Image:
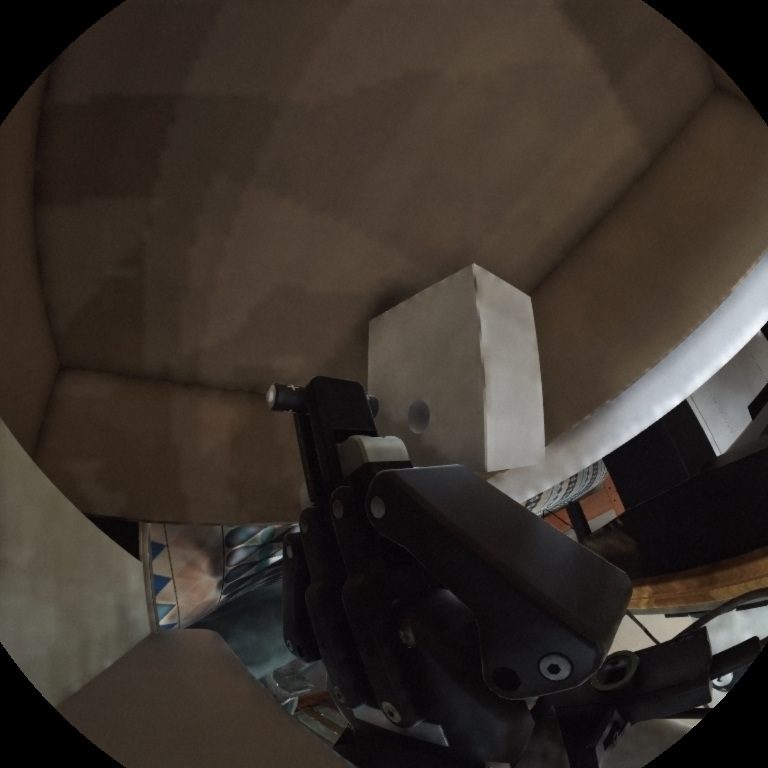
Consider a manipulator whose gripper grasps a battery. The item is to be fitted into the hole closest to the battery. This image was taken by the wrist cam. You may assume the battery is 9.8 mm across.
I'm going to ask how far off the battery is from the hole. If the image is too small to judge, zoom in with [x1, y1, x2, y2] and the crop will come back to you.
[330, 320, 450, 440]
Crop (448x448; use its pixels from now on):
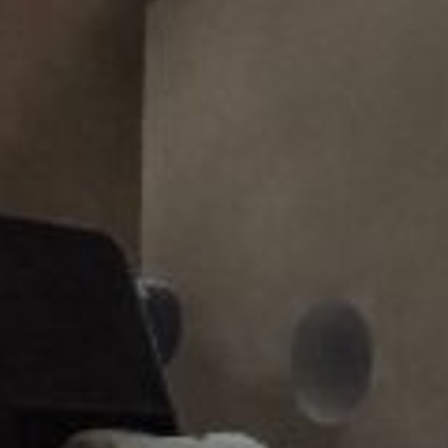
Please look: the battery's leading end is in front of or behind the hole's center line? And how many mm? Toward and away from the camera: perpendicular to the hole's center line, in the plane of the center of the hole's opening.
behind, 13 mm
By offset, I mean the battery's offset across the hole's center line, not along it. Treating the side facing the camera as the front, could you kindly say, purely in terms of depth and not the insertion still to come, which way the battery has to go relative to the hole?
Toward the front
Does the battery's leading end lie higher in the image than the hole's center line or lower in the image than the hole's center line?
higher
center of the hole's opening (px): x=329, y=360
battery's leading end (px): x=158, y=328
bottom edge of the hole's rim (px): x=324, y=423
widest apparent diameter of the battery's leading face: 91 px
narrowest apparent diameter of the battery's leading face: 54 px
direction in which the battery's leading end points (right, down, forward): [0.77, 0.13, 0.62]
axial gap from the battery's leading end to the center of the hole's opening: 13 mm
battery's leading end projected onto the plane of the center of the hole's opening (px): x=256, y=337
